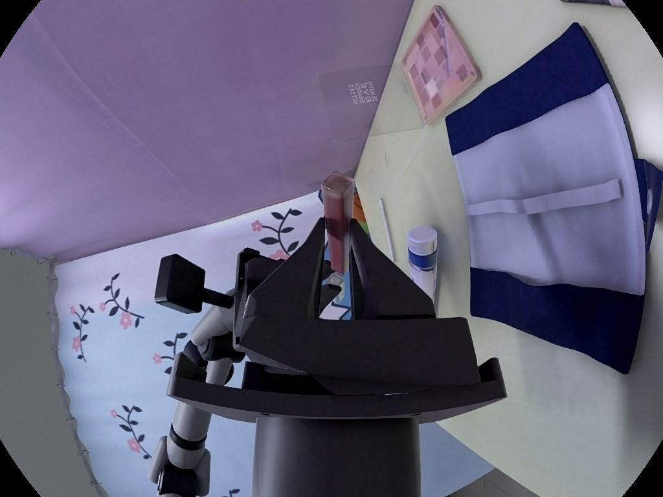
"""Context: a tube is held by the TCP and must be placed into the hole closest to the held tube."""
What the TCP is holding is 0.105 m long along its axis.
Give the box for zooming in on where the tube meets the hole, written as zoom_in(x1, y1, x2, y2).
zoom_in(280, 210, 380, 310)
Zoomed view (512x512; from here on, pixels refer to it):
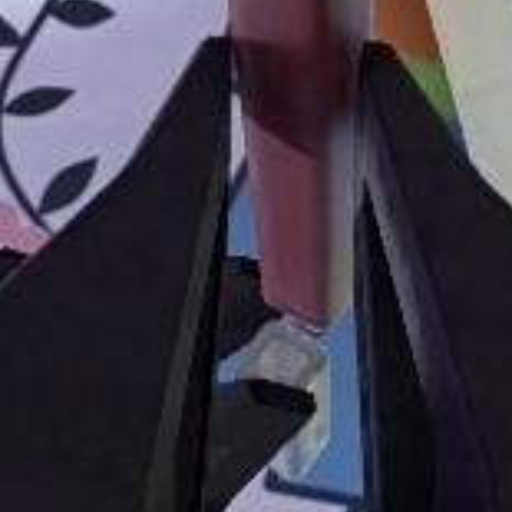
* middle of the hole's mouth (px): (281, 363)
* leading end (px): (314, 316)
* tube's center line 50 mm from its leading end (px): (307, 159)
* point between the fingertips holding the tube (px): (294, 80)
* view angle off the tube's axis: 23 deg
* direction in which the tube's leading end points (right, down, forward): [0.05, 0.47, 0.88]
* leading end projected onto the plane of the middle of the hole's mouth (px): (314, 324)
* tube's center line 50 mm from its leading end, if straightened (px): (309, 155)
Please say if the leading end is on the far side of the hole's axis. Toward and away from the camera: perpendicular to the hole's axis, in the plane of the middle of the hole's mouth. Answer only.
yes
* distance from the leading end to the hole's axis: 8.4 mm
